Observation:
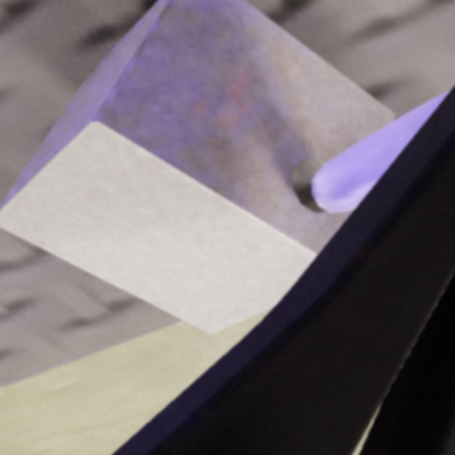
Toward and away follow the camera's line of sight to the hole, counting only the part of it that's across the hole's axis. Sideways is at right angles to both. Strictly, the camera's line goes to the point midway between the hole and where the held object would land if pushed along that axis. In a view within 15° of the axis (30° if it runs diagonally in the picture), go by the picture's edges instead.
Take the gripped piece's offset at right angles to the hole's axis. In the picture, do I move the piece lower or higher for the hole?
Move it higher in the picture.

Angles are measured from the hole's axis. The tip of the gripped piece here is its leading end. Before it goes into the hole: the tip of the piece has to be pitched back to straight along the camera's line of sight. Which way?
Toward the lens

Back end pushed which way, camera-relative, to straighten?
Away from the camera.

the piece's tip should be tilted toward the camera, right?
yes

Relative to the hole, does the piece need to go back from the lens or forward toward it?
Back from the lens, 2.1 mm.

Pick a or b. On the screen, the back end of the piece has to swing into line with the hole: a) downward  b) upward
b

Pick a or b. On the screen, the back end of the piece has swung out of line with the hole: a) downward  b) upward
a

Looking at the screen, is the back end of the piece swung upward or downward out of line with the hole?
downward
